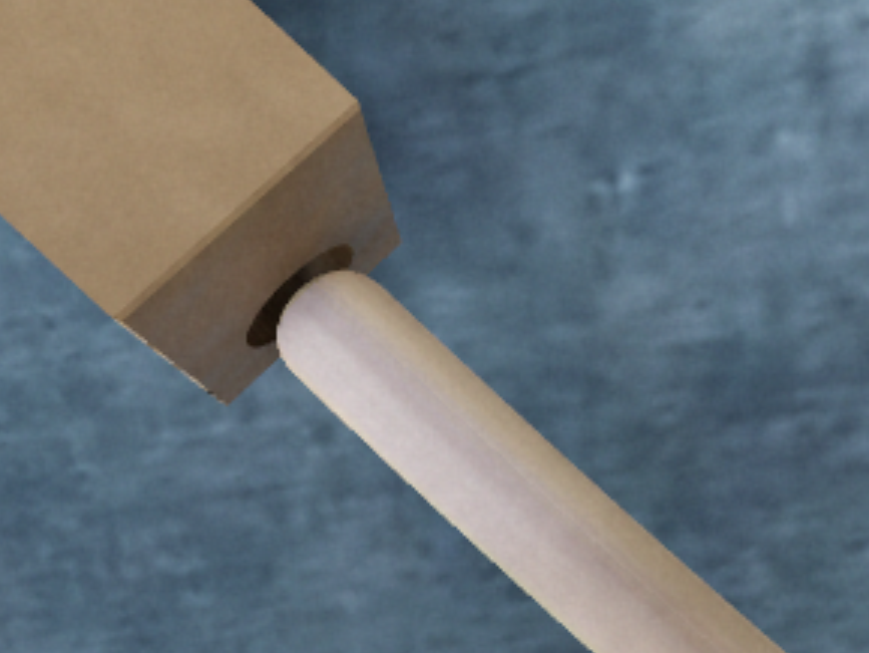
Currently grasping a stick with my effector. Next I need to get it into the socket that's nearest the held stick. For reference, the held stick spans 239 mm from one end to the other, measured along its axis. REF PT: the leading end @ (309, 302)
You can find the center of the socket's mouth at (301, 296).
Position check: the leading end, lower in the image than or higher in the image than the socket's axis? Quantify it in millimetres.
Higher, 0.1 mm

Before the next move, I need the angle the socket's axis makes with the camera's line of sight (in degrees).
73 degrees

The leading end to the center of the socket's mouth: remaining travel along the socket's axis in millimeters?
1.3 mm

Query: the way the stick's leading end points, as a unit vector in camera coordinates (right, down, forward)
[-0.75, -0.65, 0.12]

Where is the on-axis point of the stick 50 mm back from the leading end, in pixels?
(603, 566)

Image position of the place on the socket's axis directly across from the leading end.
(309, 303)

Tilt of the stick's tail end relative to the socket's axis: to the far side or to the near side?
Near side

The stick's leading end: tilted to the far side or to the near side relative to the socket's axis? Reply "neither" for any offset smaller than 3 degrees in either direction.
Far side

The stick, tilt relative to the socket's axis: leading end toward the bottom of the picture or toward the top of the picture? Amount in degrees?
Down, 1 degree

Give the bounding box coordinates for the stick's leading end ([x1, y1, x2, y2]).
[267, 262, 348, 342]
